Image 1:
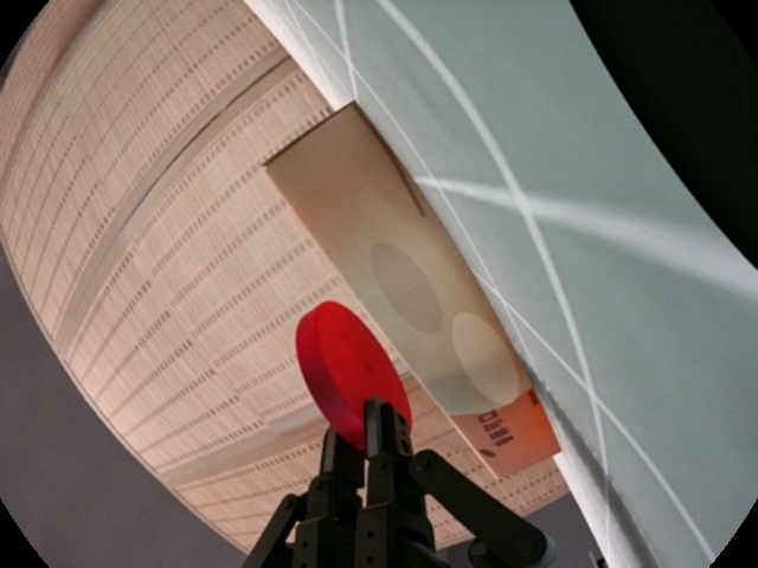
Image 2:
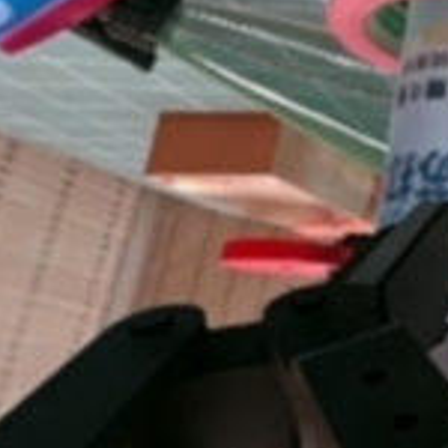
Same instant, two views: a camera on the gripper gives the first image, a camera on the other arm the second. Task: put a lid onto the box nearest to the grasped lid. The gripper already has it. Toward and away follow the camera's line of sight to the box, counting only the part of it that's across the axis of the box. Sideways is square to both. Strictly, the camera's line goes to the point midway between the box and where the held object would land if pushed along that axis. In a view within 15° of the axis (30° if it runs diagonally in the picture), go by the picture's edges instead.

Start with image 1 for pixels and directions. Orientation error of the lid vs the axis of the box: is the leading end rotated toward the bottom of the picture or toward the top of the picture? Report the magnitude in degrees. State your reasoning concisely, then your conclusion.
Leading end at (369, 368)
10 mm back along its center line: (356, 376)
If it were straight, that would be at (356, 376)
The difference has a component of 0.0 px toward the bottom of the picture
At about 1.63 px/mm, that's 0.0 / 1.63 = 0.0 mm
Its back end leans asin(0.0 / 10) = 0° that way
Answer: 0°
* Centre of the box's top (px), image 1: (407, 335)
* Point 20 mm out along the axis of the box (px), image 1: (379, 351)
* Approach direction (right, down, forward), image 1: [0.82, -0.54, -0.17]
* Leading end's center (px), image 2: (292, 248)
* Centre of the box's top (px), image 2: (289, 211)
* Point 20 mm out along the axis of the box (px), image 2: (284, 236)
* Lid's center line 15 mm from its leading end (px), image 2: (288, 268)
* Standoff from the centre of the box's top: 29.1 mm
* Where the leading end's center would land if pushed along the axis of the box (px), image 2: (299, 212)
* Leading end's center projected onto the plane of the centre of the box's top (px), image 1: (411, 344)
